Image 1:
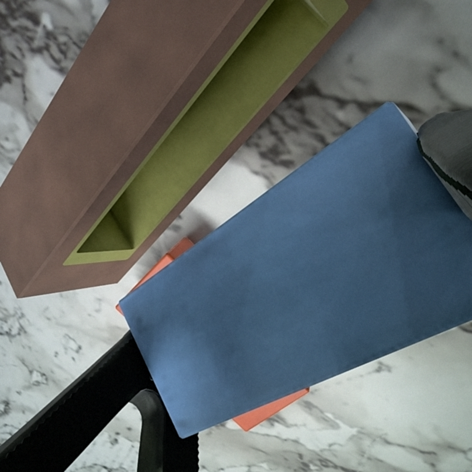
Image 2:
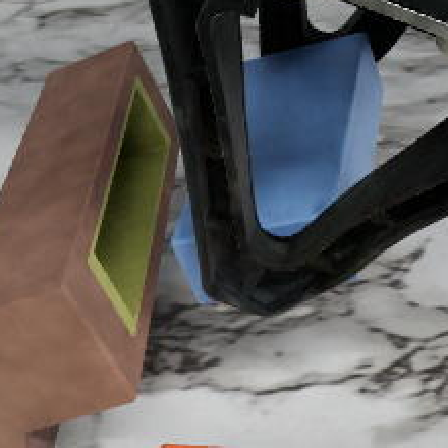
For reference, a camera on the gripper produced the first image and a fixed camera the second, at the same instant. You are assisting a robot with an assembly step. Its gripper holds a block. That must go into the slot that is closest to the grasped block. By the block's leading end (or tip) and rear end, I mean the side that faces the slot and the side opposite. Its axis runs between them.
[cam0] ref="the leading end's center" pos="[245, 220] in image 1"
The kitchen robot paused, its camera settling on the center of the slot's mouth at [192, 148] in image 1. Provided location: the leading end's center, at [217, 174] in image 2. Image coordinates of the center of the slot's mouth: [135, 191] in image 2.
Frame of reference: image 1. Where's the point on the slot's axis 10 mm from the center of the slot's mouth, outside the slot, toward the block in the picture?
[220, 188]
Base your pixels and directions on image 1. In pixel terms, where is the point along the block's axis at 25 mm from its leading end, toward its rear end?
[317, 349]
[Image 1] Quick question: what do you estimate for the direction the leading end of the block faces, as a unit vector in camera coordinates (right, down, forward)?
[-0.47, -0.86, 0.20]
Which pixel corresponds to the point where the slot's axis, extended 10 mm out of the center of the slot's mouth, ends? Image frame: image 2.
[181, 175]
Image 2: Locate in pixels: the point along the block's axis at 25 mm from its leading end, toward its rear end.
[343, 148]
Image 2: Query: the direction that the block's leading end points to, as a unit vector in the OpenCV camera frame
[-0.90, 0.15, 0.41]
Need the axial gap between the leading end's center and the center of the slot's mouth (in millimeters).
16.8 mm
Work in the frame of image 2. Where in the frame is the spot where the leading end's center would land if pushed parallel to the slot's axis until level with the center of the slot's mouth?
[139, 201]
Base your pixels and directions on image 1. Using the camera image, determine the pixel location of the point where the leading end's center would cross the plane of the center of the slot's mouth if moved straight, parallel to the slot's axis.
[196, 153]
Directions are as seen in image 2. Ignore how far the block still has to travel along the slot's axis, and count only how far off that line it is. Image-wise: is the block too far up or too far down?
Too far down
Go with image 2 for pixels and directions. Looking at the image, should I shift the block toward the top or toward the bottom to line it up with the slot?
Shift it toward the top of the image.
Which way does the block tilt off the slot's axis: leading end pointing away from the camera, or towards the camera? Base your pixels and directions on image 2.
away
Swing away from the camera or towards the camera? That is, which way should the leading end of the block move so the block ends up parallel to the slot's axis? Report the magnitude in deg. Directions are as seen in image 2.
towards, 6.2°
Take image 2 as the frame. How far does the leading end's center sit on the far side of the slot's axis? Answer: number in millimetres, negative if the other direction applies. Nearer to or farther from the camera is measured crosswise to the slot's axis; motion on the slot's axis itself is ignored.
0.3
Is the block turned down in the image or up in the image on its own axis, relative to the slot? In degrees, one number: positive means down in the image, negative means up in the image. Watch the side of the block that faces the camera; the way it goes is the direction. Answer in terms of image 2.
1.2
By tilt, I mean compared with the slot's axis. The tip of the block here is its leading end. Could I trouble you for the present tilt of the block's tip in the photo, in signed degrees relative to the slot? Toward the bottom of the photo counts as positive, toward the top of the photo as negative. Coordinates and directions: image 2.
-7.0°
